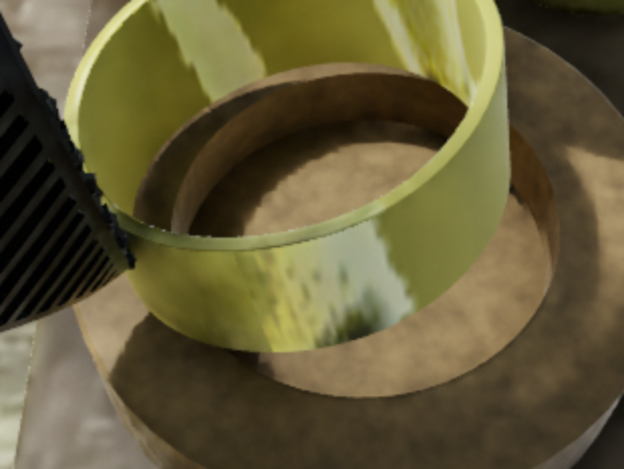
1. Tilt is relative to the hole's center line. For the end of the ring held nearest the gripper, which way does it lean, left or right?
left
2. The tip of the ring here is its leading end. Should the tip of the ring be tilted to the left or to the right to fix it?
The tip should be tilted to the left.
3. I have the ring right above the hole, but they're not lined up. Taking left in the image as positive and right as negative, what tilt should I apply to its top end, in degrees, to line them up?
-11°
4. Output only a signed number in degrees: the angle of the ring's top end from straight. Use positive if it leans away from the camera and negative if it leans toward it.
7
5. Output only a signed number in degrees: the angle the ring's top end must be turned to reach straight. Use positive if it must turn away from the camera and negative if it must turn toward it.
-7
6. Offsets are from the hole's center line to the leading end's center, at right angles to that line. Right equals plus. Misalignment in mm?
-7.5 mm
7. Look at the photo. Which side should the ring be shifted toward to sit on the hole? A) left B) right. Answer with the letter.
B
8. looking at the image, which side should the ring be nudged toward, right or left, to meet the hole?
right
